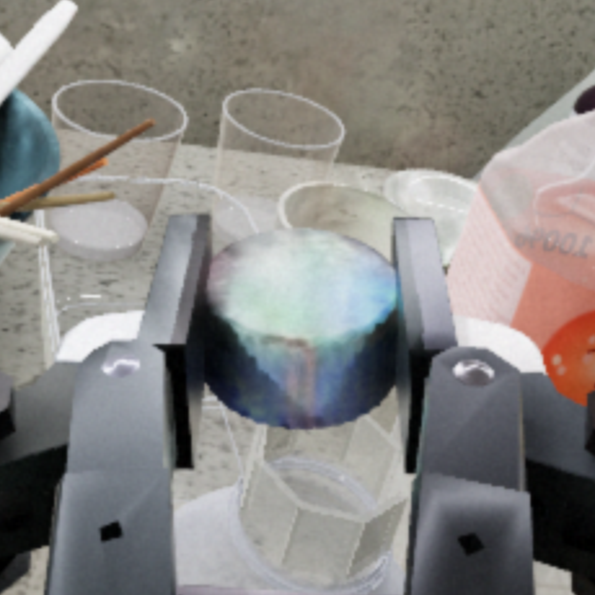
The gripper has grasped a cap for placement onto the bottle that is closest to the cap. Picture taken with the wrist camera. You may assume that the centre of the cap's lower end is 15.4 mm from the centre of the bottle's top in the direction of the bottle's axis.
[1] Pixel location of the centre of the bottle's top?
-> (332, 453)
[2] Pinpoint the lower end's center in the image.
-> (299, 359)
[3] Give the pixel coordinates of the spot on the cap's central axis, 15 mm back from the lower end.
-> (300, 283)
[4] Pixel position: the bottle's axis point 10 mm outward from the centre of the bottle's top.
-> (347, 408)
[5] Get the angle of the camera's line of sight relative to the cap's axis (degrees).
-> 52 degrees
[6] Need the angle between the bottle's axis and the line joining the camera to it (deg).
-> 49 degrees
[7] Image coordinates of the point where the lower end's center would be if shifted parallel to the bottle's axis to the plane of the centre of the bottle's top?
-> (278, 430)
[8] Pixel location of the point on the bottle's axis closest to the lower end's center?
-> (355, 382)
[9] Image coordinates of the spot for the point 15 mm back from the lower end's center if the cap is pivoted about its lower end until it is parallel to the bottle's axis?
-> (320, 285)
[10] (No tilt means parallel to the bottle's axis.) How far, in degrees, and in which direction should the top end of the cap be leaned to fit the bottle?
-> 13° to the right
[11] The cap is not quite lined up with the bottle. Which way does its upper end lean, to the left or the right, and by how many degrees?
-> To the left, 13°
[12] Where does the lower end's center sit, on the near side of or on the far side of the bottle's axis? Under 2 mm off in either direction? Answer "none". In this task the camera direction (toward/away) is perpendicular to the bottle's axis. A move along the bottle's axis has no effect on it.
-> none
